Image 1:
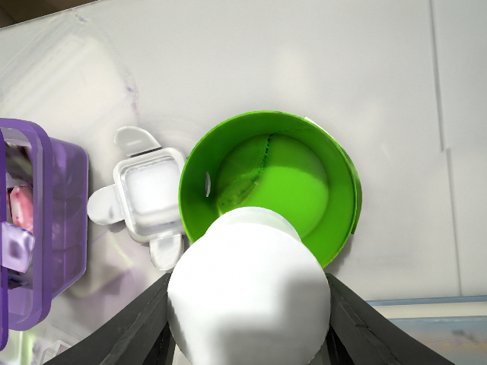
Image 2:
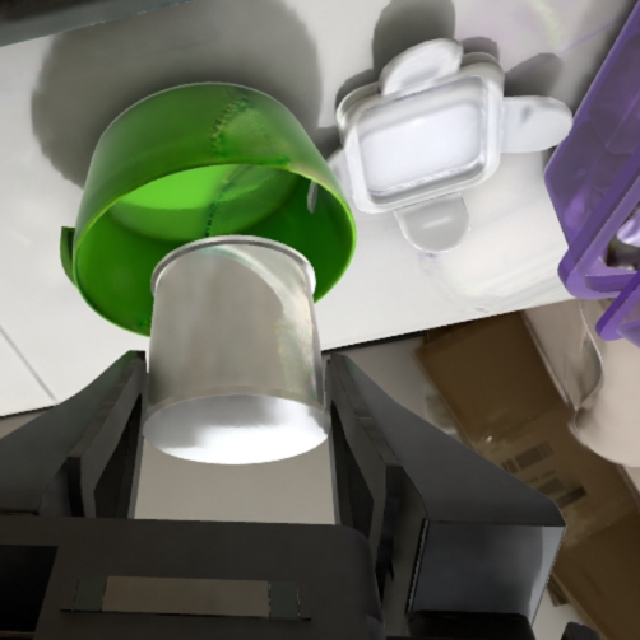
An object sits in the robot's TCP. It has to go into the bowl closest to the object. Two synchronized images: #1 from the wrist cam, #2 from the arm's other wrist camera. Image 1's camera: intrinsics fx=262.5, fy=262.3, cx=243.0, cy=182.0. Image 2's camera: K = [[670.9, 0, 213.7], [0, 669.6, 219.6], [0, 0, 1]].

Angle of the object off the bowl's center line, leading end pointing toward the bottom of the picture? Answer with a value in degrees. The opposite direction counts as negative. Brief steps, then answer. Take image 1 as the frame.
Leading end at (251, 258)
30 mm back along its center line: (249, 284)
If it were straight, that would be at (238, 288)
The difference has a component of 4.9 px toward the top of the picture
At about 2.72 px/mm, that's 4.9 / 2.72 = 1.8 mm
Its rear end leans asin(1.8 / 30) = 3° that way, so its leading end points toward the bottom of the picture
So: 3
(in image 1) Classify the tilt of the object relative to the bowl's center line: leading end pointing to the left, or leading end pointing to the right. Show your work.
Leading end at (251, 258)
30 mm back along its center line: (249, 284)
If it were straight, that would be at (238, 288)
The difference has a component of 11.0 px to the right
At about 2.78 px/mm, that's 11.0 / 2.78 = 4.0 mm
Its rear end leans asin(4.0 / 30) = 8° that way, so its leading end points to the left
So: Left
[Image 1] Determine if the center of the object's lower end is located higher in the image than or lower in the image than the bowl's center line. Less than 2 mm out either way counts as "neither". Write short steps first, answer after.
Leading end at (251, 258), bowl at (261, 200)
Gap along the axis ≈ 25.4 mm
Pushed straight in, it lands at (258, 242)
Its miss has a component of 41.3 px toward the bottom of the picture
Scale that way ≈ 1.76 px/mm
Offset = 41.3 / 1.76 = 23.5 mm
So: Lower
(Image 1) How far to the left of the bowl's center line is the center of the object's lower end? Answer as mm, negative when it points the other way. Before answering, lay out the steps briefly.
Leading end at (251, 258), bowl at (261, 200)
Gap along the axis ≈ 25.4 mm
Pushed straight in, it lands at (258, 242)
Its miss has a component of 3.6 px to the left
Scale that way ≈ 1.78 px/mm
Offset = 3.6 / 1.78 = 2.0 mm
So: 2.0
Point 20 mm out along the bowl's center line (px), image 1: (257, 207)
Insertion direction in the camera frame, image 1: [0.18, -0.08, 0.98]
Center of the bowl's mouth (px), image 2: (217, 265)
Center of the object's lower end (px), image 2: (232, 282)
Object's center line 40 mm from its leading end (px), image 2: (235, 411)
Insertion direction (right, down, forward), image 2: [-0.13, -0.74, 0.66]
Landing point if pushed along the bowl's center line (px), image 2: (221, 220)
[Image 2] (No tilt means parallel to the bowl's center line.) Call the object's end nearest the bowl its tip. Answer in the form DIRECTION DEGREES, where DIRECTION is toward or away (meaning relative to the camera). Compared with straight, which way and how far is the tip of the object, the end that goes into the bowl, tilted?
toward 3
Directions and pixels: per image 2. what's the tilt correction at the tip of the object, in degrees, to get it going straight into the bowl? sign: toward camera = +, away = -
-3°
